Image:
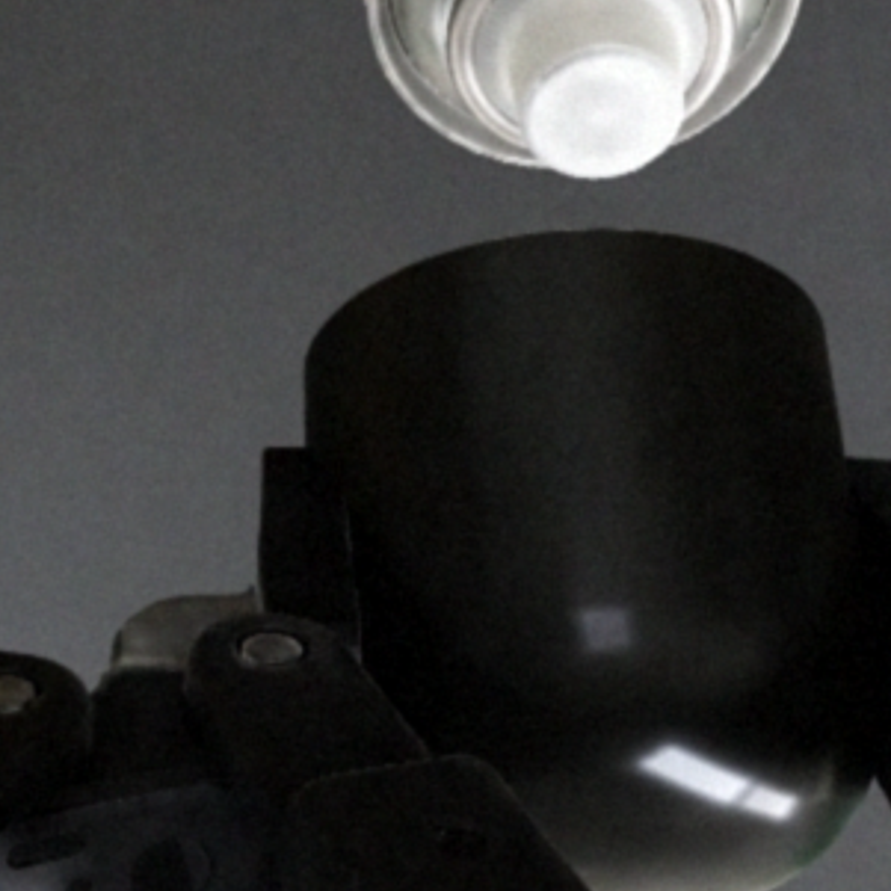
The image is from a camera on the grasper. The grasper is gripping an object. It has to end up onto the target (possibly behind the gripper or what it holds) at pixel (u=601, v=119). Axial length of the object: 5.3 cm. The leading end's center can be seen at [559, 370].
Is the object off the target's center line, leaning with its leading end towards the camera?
yes

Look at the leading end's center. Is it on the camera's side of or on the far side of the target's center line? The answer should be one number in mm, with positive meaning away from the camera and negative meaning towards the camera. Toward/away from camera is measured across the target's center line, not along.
10.5

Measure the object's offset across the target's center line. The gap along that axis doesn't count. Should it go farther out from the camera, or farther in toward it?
Farther in toward the camera, 10.5 mm.

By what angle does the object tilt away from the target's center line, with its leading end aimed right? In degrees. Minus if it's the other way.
1

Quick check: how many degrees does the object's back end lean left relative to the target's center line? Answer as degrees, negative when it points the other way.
1

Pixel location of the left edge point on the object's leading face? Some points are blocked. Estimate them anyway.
[308, 397]

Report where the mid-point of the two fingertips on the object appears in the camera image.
[563, 527]

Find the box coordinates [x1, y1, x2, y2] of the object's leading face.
[303, 226, 824, 480]

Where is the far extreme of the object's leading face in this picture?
[580, 478]

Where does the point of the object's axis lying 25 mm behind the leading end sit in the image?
[580, 602]

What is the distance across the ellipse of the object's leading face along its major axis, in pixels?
522

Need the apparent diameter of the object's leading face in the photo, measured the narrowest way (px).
250

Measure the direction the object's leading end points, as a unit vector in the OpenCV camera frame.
[-0.01, -0.87, 0.49]

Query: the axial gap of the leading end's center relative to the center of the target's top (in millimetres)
26.2

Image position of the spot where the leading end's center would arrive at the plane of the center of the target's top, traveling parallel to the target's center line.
[541, 203]
